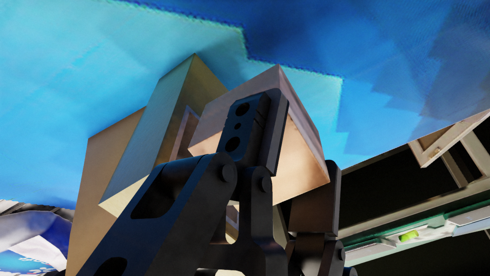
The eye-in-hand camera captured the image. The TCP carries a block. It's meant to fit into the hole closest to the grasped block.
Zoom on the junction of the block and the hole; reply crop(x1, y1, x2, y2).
crop(110, 46, 340, 276)
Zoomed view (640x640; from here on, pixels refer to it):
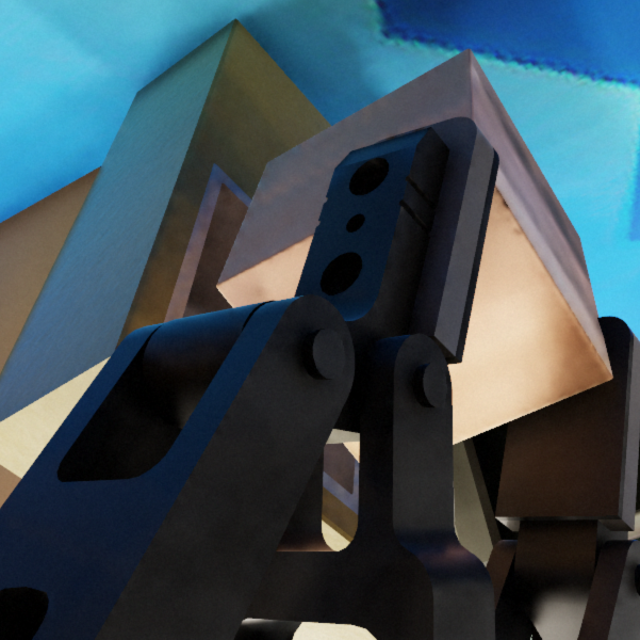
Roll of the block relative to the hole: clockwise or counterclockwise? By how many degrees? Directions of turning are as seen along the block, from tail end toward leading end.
clockwise, 8.0 deg
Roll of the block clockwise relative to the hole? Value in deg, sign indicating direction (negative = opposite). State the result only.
8.0
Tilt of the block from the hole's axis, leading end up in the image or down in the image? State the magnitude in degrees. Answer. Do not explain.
up, 2.5 deg
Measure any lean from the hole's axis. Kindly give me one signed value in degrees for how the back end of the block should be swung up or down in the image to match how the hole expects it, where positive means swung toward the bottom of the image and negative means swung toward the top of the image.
-2.5°
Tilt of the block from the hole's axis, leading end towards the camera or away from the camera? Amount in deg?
towards, 4.6 deg
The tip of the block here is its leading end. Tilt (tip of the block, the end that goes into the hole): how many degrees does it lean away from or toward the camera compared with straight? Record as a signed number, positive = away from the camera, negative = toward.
-4.6°
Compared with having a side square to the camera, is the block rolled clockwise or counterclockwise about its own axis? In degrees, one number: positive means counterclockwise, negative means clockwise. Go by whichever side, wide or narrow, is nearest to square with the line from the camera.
26.4
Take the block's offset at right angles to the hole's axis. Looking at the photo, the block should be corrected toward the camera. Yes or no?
No
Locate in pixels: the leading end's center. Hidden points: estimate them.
(315, 311)
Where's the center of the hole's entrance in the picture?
(285, 332)
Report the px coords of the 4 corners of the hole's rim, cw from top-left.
(222, 181), (364, 322), (352, 495), (173, 346)
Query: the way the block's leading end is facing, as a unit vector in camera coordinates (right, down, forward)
[-0.84, 0.42, 0.33]
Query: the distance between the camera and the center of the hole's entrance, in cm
19.5 cm
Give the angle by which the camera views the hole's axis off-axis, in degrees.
59.2 deg
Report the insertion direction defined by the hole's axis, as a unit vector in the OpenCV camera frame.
[-0.80, 0.45, 0.40]
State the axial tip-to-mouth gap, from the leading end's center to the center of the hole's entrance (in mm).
12.7 mm
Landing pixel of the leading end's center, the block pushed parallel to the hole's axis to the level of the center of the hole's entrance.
(267, 337)
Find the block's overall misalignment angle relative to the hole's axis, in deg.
5.3 deg
